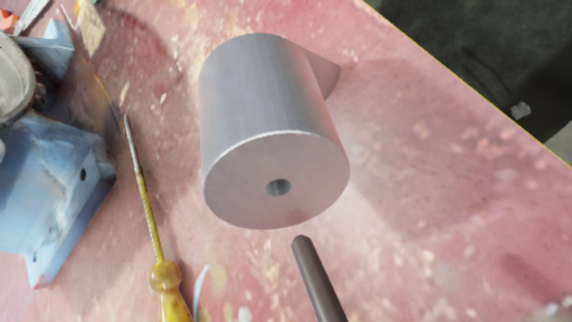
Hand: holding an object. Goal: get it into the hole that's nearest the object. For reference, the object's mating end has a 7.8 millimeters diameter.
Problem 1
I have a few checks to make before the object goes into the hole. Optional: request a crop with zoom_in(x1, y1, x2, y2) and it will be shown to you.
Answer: zoom_in(240, 122, 440, 322)
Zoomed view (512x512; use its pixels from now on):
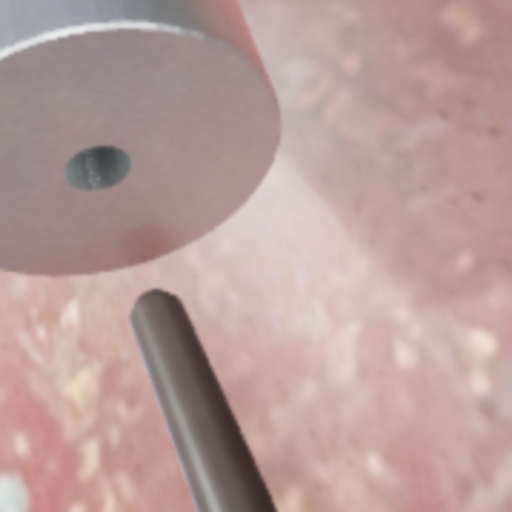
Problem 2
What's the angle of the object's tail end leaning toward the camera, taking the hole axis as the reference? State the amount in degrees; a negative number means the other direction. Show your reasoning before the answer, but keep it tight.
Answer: If it were straight, the object would be seen about 59° from end-on
It's seen about 57° from end-on
Its tail end leans 59 - 57 = 2° toward the camera, so its leading end points away from the camera
Answer: +2
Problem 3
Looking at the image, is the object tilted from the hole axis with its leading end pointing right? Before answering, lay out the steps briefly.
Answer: Leading end at (150, 299)
20 mm back along its center line: (211, 450)
If it were straight, that would be at (188, 460)
The difference has a component of 24.8 px right
At about 9.46 px/mm, that's 24.8 / 9.46 = 2.6 mm
Its tail end leans asin(2.6 / 20) = 7° that way, so its leading end points left
Answer: No
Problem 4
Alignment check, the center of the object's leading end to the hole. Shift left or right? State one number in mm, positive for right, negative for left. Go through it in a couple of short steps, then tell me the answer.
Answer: Leading end at (150, 299), hole at (97, 168)
Gap along the axis ≈ 17.8 mm
Pushed straight in, it lands at (123, 184)
Its miss has a component of 21.9 px right
Scale that way ≈ 7.66 px/mm
Offset = 21.9 / 7.66 = 2.9 mm
Answer: -2.9
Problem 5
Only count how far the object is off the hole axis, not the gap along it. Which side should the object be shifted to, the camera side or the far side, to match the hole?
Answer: The camera side, 4.3 mm.
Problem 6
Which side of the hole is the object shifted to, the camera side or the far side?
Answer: The far side, 4.3 mm.
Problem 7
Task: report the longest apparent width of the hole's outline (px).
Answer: 68
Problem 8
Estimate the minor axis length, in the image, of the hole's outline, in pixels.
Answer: 42
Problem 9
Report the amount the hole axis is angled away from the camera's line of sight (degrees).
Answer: 51
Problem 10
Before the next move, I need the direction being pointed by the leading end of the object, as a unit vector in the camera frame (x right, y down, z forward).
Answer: [-0.30, -0.65, 0.69]
